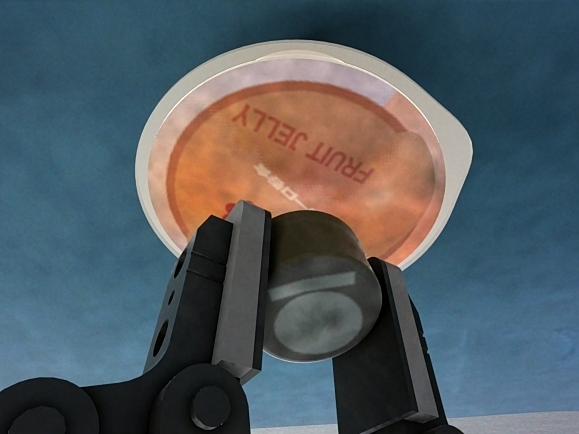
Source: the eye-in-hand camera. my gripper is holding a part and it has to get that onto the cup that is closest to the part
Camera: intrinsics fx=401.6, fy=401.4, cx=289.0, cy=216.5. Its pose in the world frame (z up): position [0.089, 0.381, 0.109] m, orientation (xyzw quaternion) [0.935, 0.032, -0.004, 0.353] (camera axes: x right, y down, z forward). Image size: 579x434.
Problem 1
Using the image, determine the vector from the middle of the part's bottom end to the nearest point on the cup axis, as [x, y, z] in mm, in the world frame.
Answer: [0.0, -0.3, 0.0]
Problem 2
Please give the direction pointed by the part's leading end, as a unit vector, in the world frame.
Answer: [-0.17, -0.22, -0.96]
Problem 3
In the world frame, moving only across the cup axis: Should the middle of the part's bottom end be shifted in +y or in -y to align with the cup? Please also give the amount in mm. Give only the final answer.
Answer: -y, 0.3 mm
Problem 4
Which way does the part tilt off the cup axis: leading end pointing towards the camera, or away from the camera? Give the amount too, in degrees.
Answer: away, 13°
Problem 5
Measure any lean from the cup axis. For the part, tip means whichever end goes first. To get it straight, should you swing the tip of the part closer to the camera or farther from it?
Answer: closer
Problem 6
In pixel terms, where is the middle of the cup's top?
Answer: (300, 202)
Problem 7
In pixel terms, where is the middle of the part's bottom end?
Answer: (300, 265)
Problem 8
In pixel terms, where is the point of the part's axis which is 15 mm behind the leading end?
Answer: (312, 306)
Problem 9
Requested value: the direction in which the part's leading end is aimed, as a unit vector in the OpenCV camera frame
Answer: [-0.16, -0.47, 0.87]
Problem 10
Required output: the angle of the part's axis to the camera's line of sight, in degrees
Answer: 37°
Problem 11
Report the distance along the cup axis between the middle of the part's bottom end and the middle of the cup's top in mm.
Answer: 24.6 mm
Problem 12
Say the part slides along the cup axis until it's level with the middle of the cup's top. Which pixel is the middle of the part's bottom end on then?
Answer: (300, 201)
